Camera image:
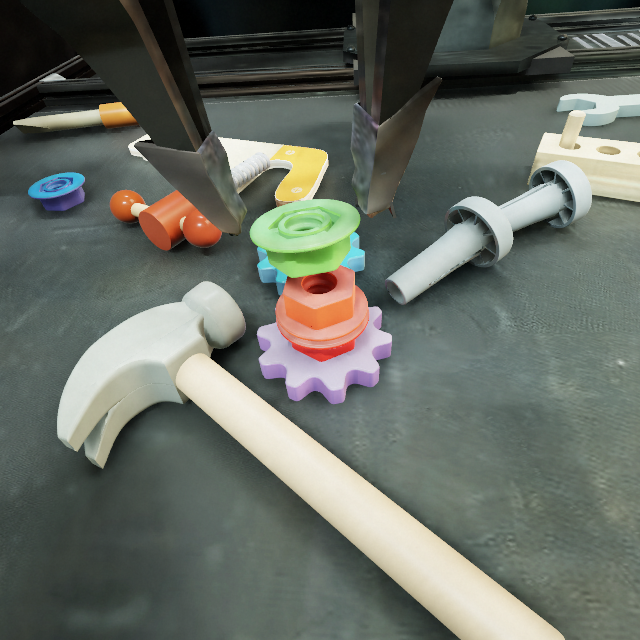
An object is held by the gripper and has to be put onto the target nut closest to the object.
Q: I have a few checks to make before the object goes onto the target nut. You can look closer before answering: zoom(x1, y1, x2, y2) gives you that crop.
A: zoom(220, 180, 400, 360)
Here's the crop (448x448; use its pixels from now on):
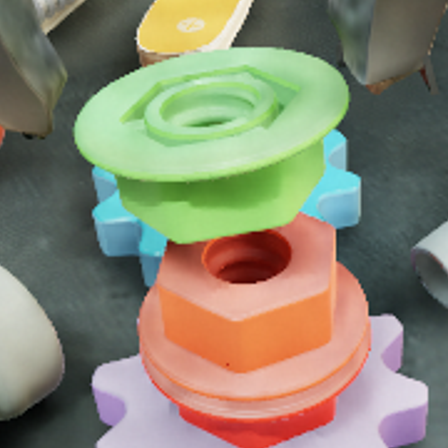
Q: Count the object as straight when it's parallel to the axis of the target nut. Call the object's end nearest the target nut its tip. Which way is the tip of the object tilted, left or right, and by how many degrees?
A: Right, 3 degrees
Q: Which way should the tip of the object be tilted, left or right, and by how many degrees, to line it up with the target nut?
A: Left, 3 degrees
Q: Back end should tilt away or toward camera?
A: toward
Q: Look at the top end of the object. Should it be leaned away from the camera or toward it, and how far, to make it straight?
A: Toward the camera, 7 degrees
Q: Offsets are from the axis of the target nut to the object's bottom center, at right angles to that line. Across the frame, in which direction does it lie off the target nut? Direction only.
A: left
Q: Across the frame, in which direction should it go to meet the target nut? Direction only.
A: right
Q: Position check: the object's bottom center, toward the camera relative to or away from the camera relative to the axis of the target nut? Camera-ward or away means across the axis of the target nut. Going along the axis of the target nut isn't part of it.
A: Toward
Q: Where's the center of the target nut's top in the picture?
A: [247, 252]
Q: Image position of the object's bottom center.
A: [224, 189]
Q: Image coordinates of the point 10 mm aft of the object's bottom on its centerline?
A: [212, 120]
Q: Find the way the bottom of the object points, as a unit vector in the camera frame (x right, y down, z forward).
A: [0.14, 0.78, 0.61]
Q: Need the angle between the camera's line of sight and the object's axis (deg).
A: 61°
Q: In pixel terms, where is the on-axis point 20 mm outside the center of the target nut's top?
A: [237, 132]
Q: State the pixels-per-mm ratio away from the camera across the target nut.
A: 4.5
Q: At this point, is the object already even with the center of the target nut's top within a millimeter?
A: No
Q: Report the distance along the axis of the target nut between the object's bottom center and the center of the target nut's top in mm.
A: 12.6 mm
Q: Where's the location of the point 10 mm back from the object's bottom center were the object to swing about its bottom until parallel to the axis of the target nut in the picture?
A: [217, 124]
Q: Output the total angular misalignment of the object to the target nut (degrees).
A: 8°
